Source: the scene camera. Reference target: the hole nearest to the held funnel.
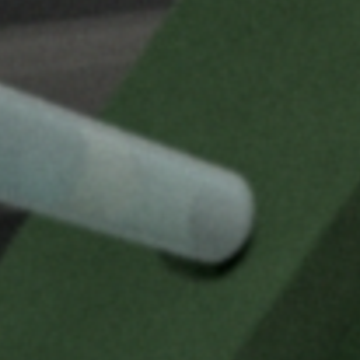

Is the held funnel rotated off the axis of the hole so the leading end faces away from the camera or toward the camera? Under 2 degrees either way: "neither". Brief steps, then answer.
If it were straight, the held funnel would be seen about 26° from end-on
It's seen about 41° from end-on
Its rear end leans 41 - 26 = 15° away from the camera, so its leading end points toward the camera
=> toward
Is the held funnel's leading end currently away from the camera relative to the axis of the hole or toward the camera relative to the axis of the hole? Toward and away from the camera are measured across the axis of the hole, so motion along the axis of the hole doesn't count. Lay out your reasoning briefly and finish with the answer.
Leading end at [216, 216], hole at [201, 226]
Gap along the axis ≈ 3.2 mm
Pushed straight in, it lands at [229, 219]
Its miss has a component of 25.2 px toward the camera
Scale that way ≈ 8.18 px/mm
Offset = 25.2 / 8.18 = 3.1 mm
=> toward
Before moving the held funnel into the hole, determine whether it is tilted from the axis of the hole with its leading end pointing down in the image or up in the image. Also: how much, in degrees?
down, 5 degrees
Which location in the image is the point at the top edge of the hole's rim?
[212, 171]
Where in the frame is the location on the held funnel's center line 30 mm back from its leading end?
[26, 153]
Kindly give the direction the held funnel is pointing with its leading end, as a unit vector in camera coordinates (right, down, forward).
[0.66, 0.19, 0.73]
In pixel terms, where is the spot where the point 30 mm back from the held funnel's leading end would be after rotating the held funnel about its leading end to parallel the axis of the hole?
[82, 189]
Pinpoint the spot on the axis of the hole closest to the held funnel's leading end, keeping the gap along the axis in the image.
[188, 223]
